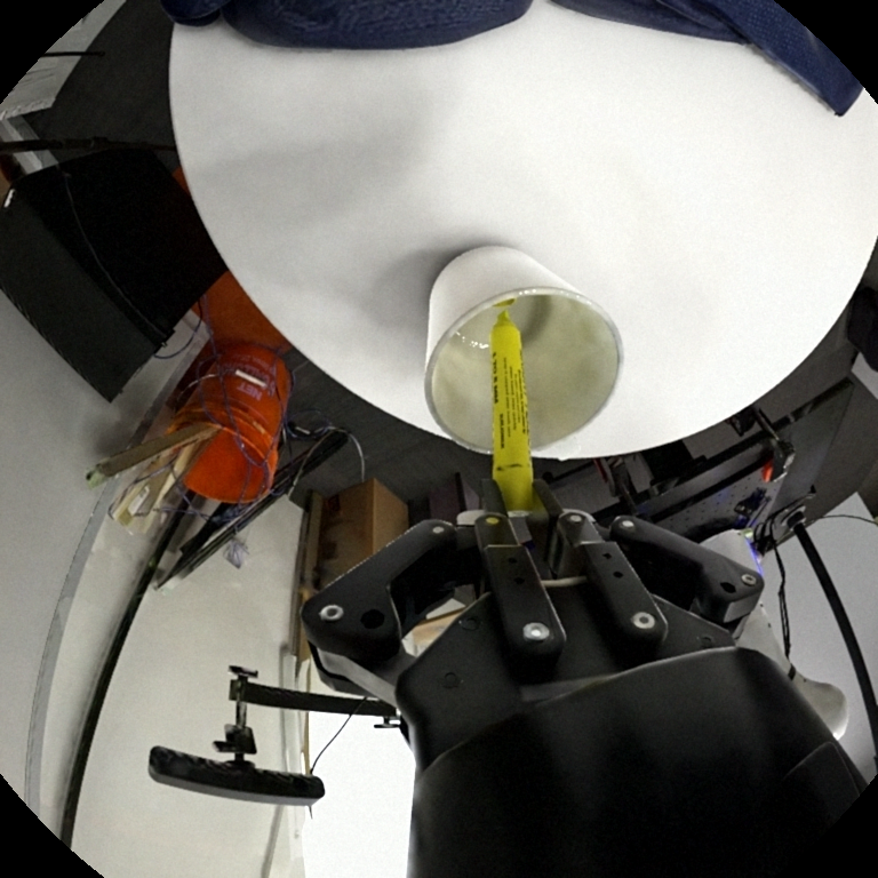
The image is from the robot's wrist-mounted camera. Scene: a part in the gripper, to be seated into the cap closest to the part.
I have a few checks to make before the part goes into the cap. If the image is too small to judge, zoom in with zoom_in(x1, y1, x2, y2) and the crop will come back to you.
zoom_in(460, 260, 580, 380)
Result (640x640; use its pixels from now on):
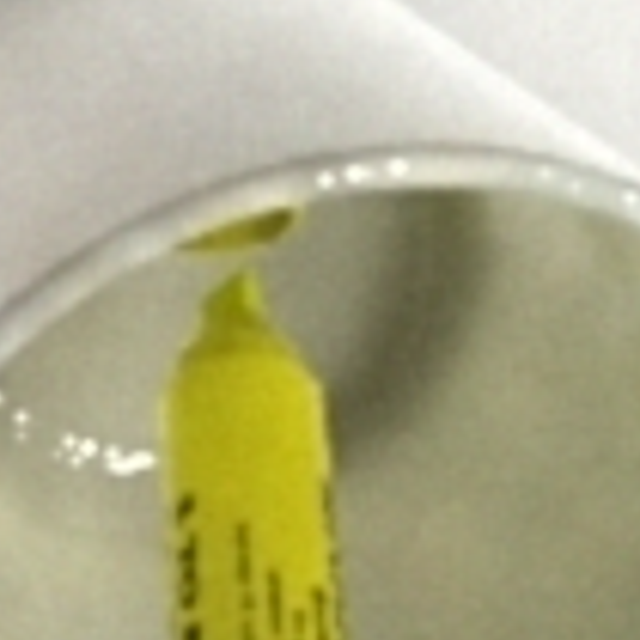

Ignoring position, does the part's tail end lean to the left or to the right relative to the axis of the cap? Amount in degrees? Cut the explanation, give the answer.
left, 4 deg

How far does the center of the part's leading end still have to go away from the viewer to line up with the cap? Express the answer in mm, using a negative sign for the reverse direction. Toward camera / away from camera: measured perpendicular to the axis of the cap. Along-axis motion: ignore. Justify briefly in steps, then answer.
Leading end at (233, 272), cap at (225, 222)
Gap along the axis ≈ 4.9 mm
Pushed straight in, it lands at (226, 230)
Its miss has a component of 8.7 px away from the viewer
Scale that way ≈ 4.04 px/mm
Offset = 8.7 / 4.04 = 2.2 mm
Answer: -2.2

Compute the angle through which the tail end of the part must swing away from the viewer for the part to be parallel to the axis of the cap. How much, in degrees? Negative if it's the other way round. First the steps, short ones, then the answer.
If it were straight, the part would be seen about 66° from end-on
It's seen about 52° from end-on
Its tail end leans 66 - 52 = 14° toward the viewer, so its leading end points away from the viewer
Answer: 14
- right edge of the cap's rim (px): (296, 211)
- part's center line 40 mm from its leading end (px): (261, 610)
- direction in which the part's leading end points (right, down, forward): [0.02, -0.95, 0.32]
